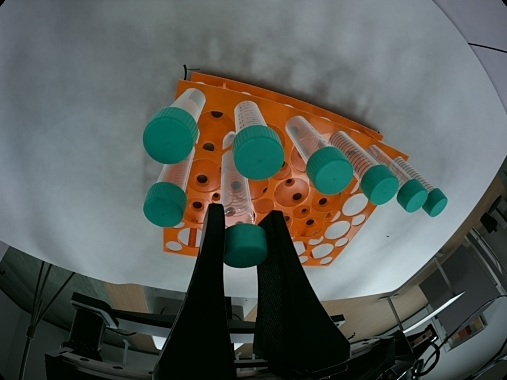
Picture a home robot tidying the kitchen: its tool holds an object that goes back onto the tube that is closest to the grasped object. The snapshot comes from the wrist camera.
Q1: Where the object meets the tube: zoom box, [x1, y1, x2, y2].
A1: [180, 180, 280, 280]
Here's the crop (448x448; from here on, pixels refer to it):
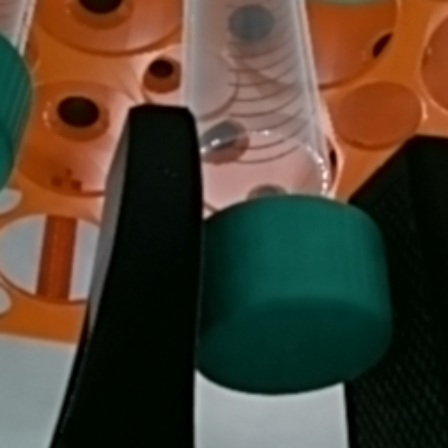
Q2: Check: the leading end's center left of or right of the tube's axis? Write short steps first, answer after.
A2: Leading end at (279, 257), tube at (255, 185)
Gap along the axis ≈ 9.1 mm
Pushed straight on, it lands at (274, 193)
Its miss has a component of 18.1 px right
Scale that way ≈ 9.19 px/mm
Offset = 18.1 / 9.19 = 2.0 mm
Answer: Right
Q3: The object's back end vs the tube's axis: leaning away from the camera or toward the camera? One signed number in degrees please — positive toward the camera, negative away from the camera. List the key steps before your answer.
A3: Leading end at (279, 257)
10 mm back along its center line: (290, 341)
If it were straight, that would be at (286, 335)
The difference has a component of 6.0 px away from the camera
At about 6.01 px/mm, that's 6.0 / 6.01 = 1.0 mm
Its back end leans asin(1.0 / 10) = 6° that way, so its leading end points toward the camera
Answer: -6
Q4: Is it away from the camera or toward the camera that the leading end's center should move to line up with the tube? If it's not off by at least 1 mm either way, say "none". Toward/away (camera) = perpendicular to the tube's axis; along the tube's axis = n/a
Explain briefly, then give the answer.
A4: Leading end at (279, 257), tube at (255, 185)
Gap along the axis ≈ 9.1 mm
Pushed straight on, it lands at (274, 193)
Its miss has a component of 9.5 px away from the camera
Scale that way ≈ 6.45 px/mm
Offset = 9.5 / 6.45 = 1.5 mm
Answer: Toward
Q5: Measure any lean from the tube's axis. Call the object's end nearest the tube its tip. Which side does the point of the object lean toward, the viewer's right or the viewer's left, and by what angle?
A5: The viewer's left, 2°
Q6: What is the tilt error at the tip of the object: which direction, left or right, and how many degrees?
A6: Left, 2°
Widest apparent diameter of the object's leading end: 207 px
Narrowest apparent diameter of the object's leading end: 118 px
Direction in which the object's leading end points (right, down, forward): [-0.13, -0.67, 0.73]
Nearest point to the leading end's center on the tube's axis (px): (259, 249)
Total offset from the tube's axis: 2.5 mm
